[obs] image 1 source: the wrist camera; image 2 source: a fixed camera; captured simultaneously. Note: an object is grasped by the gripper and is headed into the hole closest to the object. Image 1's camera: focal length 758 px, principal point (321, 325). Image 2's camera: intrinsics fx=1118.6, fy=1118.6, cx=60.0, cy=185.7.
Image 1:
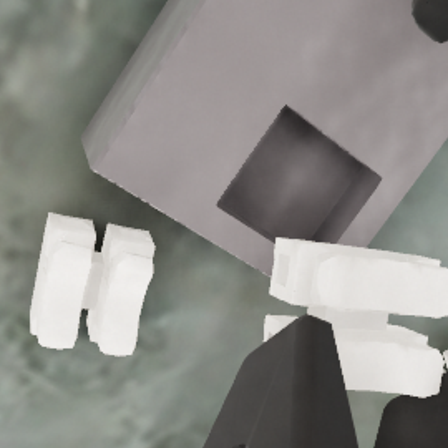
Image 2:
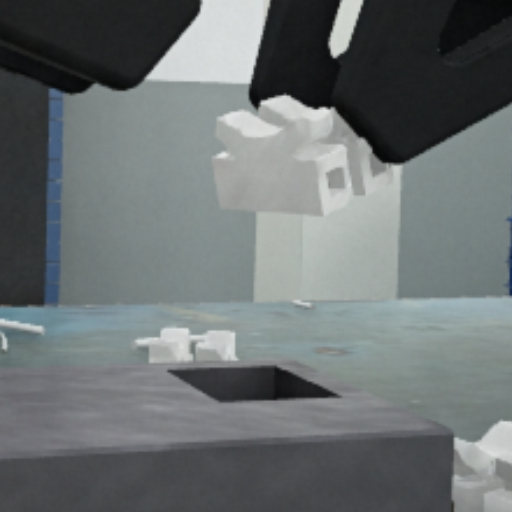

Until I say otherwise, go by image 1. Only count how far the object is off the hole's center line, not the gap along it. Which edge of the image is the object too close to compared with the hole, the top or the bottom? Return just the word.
bottom
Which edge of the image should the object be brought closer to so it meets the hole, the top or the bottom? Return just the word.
top
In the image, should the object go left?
No
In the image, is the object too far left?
Yes
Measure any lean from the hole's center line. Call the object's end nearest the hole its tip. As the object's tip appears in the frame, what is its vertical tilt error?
Tip tilted down
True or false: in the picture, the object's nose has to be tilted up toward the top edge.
True
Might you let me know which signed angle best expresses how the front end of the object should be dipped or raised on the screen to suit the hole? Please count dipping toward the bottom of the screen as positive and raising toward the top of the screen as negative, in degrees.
-15°
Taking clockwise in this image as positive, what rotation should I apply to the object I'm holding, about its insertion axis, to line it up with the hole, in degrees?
+24°
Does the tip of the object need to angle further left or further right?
Further right
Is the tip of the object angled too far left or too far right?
Too far left
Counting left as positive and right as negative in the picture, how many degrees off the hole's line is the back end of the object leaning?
-5°
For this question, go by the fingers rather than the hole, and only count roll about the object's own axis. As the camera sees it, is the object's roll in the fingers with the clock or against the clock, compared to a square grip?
against the clock
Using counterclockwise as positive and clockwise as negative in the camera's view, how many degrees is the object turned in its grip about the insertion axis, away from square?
+15°
